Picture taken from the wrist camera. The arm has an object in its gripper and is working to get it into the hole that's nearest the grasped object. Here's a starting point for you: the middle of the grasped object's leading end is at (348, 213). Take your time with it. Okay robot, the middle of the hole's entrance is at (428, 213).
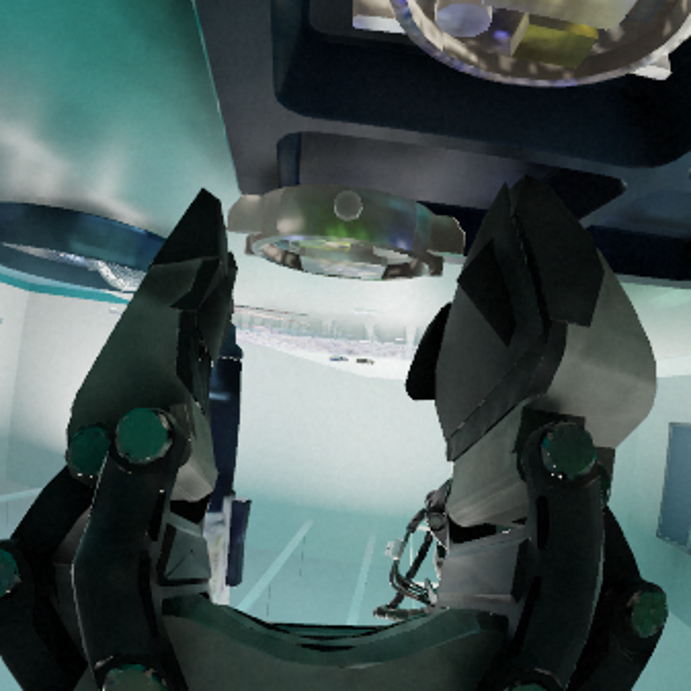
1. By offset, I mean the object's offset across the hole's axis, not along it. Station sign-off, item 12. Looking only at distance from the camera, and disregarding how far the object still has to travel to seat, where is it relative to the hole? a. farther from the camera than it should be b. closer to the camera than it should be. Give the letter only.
b

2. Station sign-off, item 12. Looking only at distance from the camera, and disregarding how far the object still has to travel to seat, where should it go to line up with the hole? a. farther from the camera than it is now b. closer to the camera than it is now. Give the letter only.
a

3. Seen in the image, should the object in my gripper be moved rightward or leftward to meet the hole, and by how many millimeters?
Rightward, 16.2 mm

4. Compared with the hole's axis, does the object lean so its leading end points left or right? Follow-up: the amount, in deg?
right, 1.1 degrees

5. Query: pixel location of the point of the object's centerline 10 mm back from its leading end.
(342, 262)

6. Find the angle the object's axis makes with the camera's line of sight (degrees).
73.0 degrees

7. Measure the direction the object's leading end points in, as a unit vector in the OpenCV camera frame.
[0.13, -0.96, 0.24]

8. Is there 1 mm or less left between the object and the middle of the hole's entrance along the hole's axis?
no

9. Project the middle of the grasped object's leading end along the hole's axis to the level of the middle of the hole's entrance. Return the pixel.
(350, 196)
